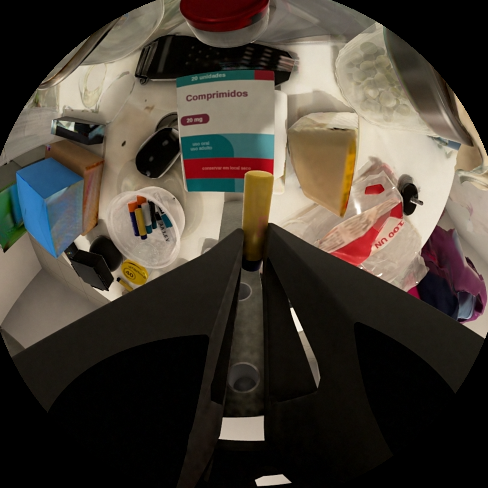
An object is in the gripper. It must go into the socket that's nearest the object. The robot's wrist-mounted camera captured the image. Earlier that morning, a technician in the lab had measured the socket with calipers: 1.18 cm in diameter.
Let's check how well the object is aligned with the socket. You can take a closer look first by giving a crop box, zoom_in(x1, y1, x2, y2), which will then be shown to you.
zoom_in(170, 190, 320, 340)
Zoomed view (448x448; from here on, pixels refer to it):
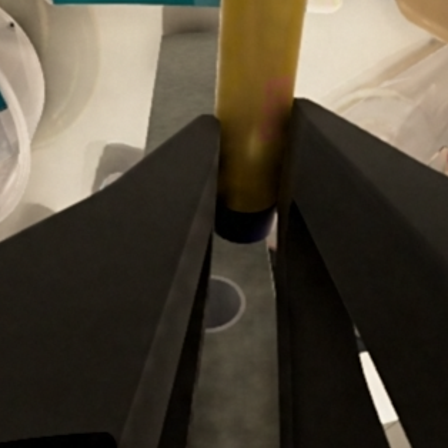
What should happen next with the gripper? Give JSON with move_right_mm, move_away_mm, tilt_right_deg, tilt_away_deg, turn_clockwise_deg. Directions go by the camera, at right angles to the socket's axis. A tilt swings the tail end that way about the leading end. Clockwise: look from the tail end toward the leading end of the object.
{"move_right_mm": -6.1, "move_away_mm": 1.4, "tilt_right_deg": -5, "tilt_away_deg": 2, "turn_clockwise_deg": 0}
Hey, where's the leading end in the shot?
(240, 229)
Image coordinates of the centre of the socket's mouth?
(207, 302)
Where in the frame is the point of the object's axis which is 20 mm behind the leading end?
(252, 117)
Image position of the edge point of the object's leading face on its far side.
(239, 210)
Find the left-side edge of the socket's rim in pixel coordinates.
(173, 304)
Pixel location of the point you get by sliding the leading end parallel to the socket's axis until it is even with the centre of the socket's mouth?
(242, 306)
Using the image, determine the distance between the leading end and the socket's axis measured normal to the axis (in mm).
6
